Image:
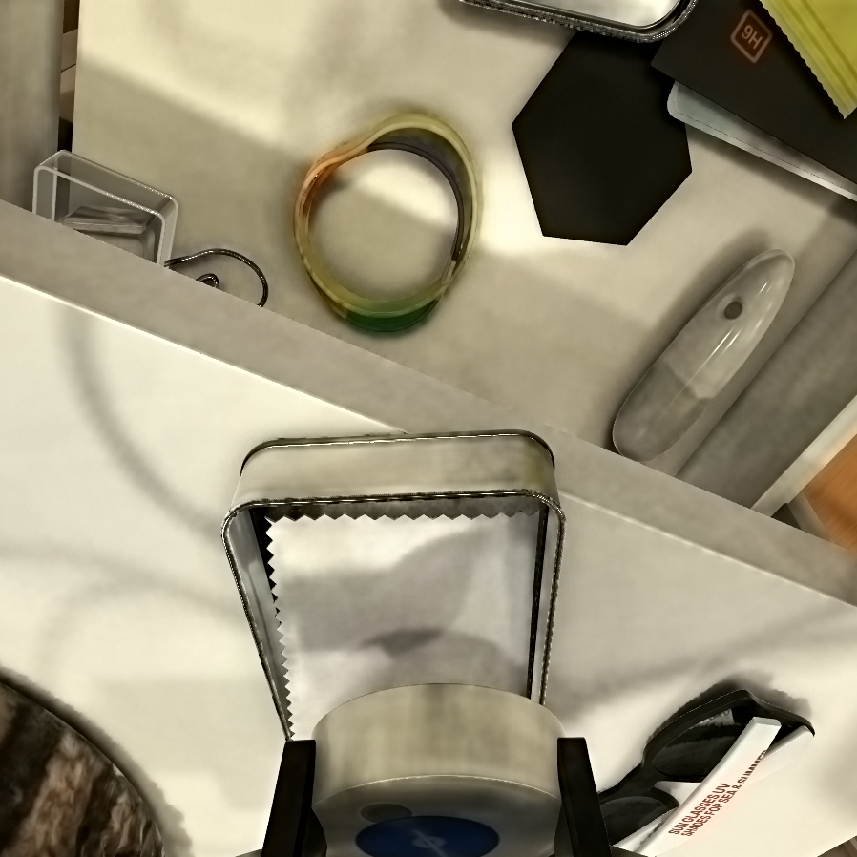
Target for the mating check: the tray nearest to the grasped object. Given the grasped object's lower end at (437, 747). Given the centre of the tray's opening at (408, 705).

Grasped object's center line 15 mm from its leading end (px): (438, 812)
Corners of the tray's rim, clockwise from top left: (216, 507), (564, 495), (525, 826), (317, 827)
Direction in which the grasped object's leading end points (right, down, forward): [0.00, -0.79, 0.62]
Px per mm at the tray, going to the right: 3.4
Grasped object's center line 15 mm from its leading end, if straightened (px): (437, 809)
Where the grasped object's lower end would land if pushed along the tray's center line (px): (436, 624)
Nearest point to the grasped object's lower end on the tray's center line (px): (404, 823)
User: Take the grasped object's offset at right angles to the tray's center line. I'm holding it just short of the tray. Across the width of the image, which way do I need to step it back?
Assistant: To the left.
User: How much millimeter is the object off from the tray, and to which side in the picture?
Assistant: 7.4 mm to the right
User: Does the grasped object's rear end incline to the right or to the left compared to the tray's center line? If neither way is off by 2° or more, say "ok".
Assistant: ok
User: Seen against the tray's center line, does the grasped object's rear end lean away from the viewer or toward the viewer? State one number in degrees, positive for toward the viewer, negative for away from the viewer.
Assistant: -6
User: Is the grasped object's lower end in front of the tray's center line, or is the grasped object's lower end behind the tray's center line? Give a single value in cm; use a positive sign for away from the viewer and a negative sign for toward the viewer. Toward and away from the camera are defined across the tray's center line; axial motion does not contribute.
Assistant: -3.48
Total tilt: 6°
